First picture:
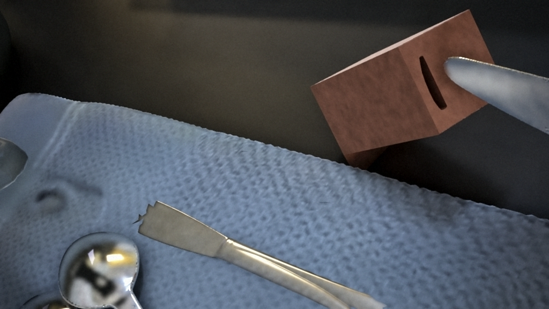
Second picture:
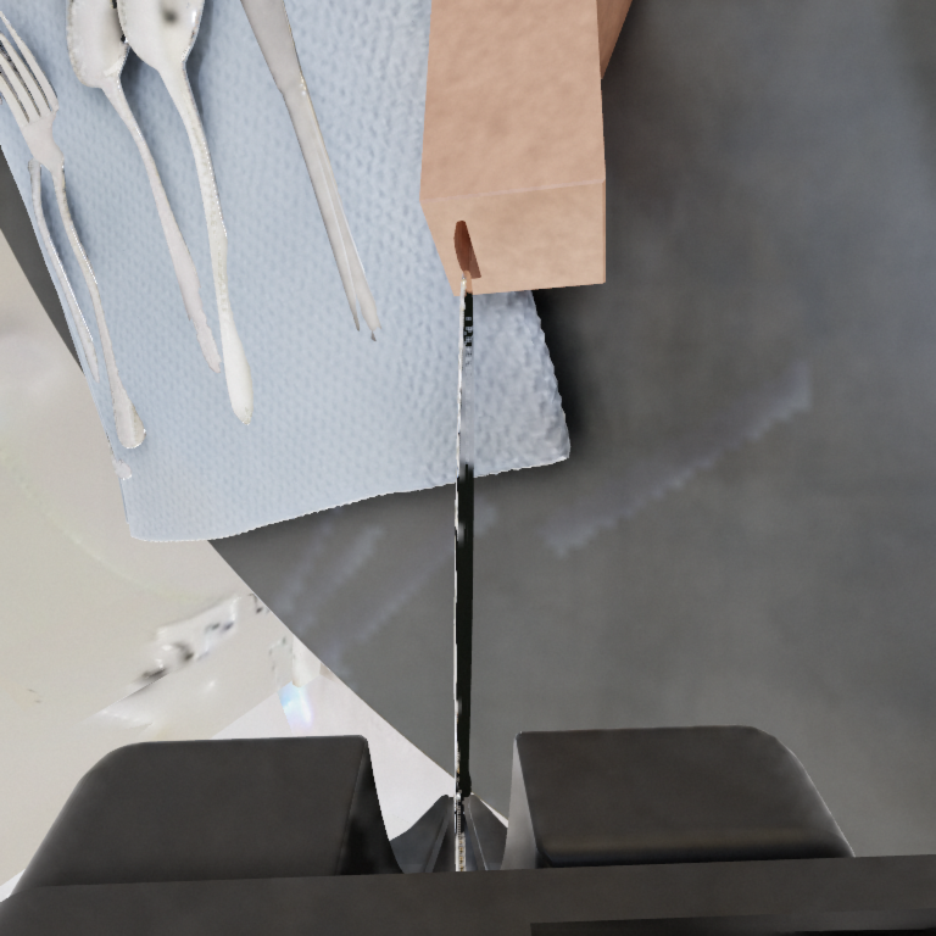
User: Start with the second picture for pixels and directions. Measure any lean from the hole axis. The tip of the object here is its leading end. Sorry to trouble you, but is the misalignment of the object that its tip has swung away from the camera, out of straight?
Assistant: No

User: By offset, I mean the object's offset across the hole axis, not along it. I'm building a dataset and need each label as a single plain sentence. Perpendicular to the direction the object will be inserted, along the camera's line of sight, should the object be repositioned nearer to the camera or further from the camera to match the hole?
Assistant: It should be repositioned further from the camera.

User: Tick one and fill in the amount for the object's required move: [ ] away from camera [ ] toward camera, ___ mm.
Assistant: Away from camera, 4.3 mm

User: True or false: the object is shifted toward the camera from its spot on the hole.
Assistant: True
